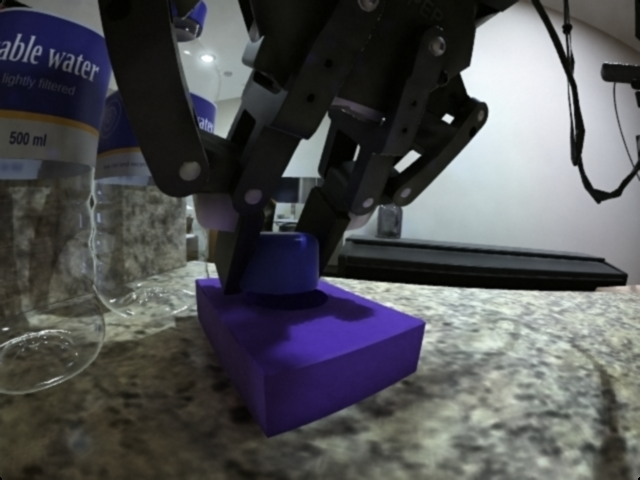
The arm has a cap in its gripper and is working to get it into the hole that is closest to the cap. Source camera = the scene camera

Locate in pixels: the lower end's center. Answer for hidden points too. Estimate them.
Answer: [278, 284]
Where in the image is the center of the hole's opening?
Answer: [286, 295]
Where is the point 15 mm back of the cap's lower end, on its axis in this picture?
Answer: [278, 246]
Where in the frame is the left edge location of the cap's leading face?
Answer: [238, 283]
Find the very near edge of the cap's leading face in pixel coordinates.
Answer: [277, 294]
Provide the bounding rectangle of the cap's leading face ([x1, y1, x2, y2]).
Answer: [238, 276, 318, 294]
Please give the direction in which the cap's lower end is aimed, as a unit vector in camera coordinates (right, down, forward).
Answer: [-0.02, 1.00, 0.06]
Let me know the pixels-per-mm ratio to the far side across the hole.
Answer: 0.8
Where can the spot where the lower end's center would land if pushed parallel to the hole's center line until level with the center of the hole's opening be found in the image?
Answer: [278, 295]
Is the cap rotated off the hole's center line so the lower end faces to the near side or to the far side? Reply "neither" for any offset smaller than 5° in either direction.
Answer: neither
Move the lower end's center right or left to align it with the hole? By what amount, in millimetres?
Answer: right, 3 mm
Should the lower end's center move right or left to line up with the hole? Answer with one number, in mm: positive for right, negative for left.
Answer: +3
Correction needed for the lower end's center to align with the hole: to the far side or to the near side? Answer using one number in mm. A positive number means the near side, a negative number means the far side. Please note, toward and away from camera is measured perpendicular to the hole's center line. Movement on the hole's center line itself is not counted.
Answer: -1
